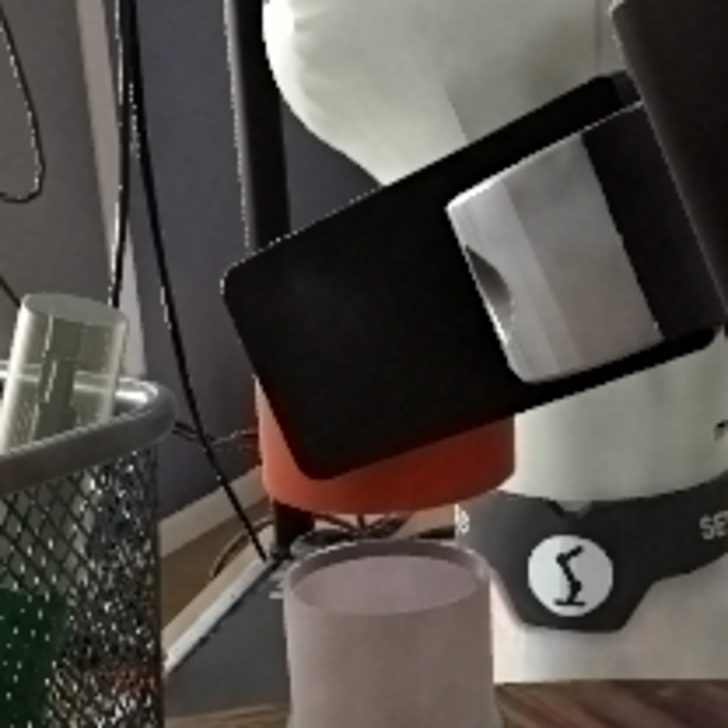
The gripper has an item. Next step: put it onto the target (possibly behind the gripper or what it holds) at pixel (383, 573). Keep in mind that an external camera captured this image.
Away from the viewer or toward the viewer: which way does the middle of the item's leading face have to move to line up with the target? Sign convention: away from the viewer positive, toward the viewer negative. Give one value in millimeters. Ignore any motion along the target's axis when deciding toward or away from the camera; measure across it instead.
4.1

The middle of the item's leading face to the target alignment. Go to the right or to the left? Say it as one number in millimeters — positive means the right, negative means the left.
-1.0

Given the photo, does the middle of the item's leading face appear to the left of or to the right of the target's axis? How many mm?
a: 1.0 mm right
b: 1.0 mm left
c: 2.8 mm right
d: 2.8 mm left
a
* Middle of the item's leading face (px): [387, 475]
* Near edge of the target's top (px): [386, 614]
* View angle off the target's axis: 68°
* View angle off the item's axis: 73°
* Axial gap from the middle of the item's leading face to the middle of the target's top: 12.9 mm
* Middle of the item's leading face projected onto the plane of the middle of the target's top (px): [393, 586]
